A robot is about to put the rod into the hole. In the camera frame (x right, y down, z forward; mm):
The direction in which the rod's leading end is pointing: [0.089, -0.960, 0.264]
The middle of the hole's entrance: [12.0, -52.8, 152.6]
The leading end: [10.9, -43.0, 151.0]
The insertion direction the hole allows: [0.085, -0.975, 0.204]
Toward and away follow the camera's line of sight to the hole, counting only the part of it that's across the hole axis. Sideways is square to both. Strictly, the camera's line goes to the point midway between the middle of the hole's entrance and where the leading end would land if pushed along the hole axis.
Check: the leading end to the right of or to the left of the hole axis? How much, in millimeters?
left, 0.2 mm
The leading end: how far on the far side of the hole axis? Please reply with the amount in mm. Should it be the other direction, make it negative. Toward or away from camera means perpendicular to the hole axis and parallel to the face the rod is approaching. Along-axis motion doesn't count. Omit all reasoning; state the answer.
0.5
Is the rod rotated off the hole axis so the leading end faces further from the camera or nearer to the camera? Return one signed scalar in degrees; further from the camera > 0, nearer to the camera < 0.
4
